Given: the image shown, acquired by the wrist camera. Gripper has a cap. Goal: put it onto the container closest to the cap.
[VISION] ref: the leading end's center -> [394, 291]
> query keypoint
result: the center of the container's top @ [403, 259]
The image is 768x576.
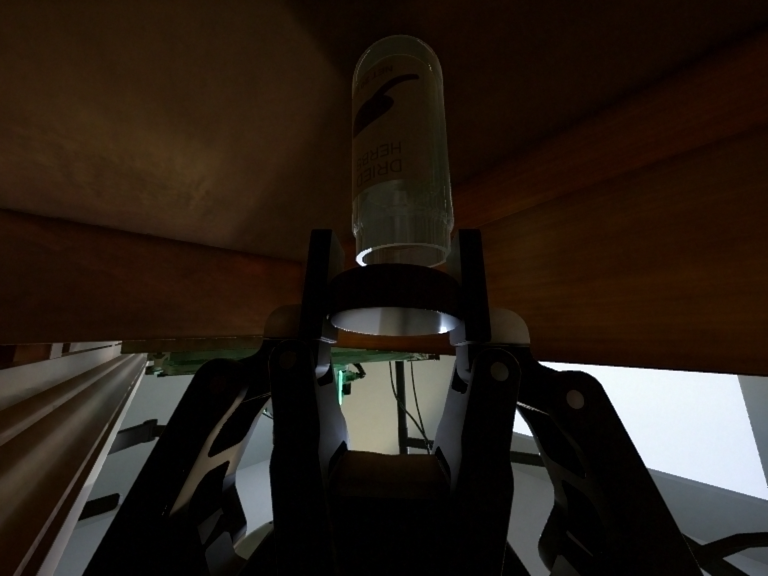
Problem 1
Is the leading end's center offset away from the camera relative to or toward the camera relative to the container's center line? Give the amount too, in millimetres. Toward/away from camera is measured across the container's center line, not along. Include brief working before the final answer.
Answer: Leading end at [394, 291], container at [403, 259]
Gap along the axis ≈ 14.8 mm
Pushed straight on, it lands at [392, 250]
Its miss has a component of 9.7 px toward the camera
Scale that way ≈ 0.78 px/mm
Offset = 9.7 / 0.78 = 12.4 mm
Answer: Toward, 12.4 mm
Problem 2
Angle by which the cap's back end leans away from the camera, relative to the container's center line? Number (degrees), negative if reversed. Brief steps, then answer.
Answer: If it were straight, the cap would be seen about 81° from end-on
It's seen about 70° from end-on
Its back end leans 81 - 70 = 11° toward the camera, so its leading end points away from the camera
Answer: -11
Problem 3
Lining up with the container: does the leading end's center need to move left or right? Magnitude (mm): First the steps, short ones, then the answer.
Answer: Leading end at [394, 291], container at [403, 259]
Gap along the axis ≈ 14.8 mm
Pushed straight on, it lands at [392, 250]
Its miss has a component of 10.6 px left
Scale that way ≈ 2.59 px/mm
Offset = 10.6 / 2.59 = 4.1 mm
Answer: Right, 4.1 mm
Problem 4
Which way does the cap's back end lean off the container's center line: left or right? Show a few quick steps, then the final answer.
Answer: Leading end at [394, 291]
10 mm back along its center line: [393, 318]
If it were straight, that would be at [395, 319]
The difference has a component of 1.4 px left
At about 2.94 px/mm, that's 1.4 / 2.94 = 0.5 mm
Its back end leans asin(0.5 / 10) = 3° that way, so its leading end points right
Answer: Left
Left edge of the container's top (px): [357, 262]
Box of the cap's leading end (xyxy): [330, 262, 459, 308]
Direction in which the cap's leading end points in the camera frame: [0.03, -0.93, 0.36]
